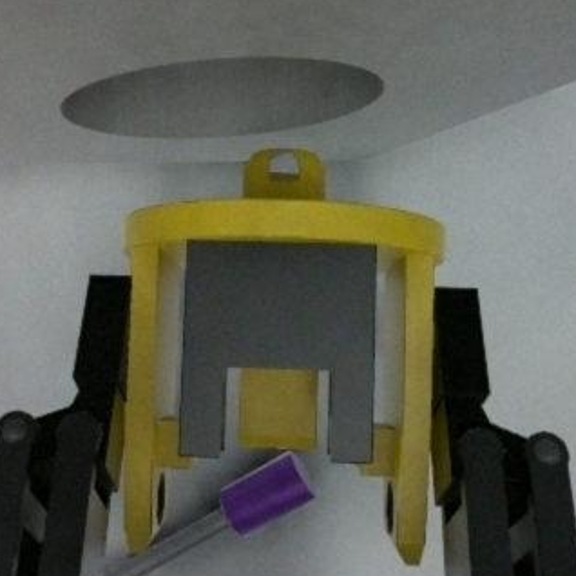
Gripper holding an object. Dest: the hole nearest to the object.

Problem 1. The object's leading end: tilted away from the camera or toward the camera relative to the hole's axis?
away

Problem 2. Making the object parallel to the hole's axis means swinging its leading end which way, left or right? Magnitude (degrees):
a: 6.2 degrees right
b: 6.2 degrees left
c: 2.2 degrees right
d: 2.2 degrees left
b

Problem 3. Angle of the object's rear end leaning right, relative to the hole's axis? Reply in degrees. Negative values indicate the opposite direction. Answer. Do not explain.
-6.2

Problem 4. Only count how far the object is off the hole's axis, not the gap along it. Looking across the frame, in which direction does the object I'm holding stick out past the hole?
To the right.

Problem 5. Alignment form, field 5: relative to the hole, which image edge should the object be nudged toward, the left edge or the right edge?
Left edge
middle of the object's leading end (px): (285, 155)
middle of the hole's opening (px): (223, 105)
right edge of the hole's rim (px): (383, 92)
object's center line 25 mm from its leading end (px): (281, 286)
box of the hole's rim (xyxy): [60, 57, 384, 138]
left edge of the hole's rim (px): (65, 118)
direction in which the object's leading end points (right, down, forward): [0.03, -1.00, 0.09]

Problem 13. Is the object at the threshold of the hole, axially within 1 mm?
no
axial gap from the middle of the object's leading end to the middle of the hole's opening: 11.0 mm
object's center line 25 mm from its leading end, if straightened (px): (295, 286)
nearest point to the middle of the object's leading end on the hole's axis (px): (227, 162)
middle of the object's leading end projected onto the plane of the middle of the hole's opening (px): (280, 98)
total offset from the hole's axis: 11.2 mm
